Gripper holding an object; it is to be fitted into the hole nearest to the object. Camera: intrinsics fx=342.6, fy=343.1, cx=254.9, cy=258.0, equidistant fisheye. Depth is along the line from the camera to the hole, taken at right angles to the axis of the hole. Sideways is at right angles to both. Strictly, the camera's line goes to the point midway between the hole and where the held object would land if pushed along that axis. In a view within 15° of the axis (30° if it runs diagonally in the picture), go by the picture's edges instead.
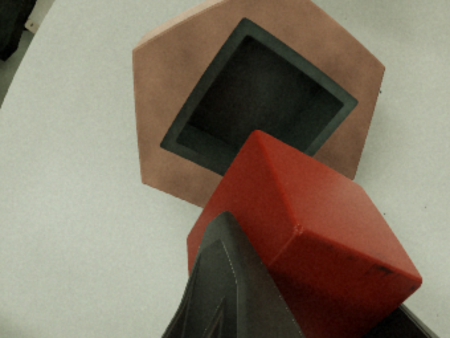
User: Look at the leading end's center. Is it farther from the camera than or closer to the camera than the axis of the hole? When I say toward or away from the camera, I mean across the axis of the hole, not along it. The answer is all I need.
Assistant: farther

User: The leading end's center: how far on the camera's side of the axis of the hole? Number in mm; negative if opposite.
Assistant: -22

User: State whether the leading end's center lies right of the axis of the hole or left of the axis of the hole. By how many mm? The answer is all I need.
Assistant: left, 9 mm

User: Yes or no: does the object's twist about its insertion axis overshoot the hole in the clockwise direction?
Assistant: No

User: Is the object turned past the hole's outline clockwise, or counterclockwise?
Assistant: counterclockwise

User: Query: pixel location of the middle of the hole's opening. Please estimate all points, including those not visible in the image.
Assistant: [261, 119]

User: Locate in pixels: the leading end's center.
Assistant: [274, 210]

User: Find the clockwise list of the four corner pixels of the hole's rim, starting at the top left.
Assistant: [247, 33], [344, 104], [272, 190], [174, 141]

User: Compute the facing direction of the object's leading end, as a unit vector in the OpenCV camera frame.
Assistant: [-0.18, -0.70, 0.69]

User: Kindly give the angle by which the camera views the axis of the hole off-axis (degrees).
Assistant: 25.4°

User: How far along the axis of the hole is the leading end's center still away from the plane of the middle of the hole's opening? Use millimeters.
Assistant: 29 mm

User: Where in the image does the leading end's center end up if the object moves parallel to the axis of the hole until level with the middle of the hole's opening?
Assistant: [259, 170]
